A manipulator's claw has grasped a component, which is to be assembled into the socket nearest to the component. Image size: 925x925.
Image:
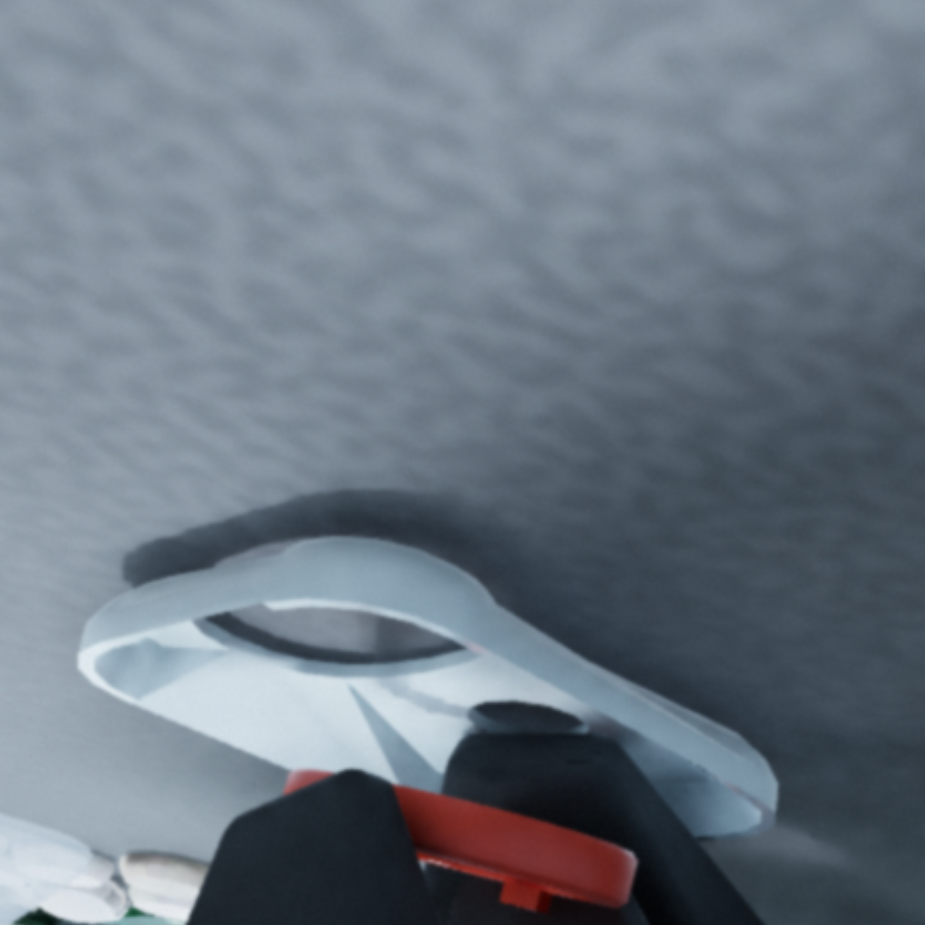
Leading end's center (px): (460, 810)
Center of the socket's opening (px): (444, 745)
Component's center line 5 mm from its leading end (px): (442, 876)
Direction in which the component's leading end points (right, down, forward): [0.26, -0.95, 0.16]
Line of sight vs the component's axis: 87 degrees
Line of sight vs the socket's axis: 73 degrees
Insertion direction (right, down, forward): [0.14, -0.92, 0.36]
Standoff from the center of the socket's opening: 6 mm
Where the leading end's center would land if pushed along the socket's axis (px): (474, 729)
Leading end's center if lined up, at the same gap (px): (431, 823)
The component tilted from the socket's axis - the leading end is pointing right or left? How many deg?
Right, 6 degrees
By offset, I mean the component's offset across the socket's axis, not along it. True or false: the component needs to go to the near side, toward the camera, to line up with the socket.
False
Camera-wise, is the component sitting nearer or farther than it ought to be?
nearer
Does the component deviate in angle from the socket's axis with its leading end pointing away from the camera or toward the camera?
Toward
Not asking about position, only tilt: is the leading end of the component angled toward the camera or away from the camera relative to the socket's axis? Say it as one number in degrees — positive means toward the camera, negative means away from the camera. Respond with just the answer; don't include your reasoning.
12
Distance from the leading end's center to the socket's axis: 5 mm
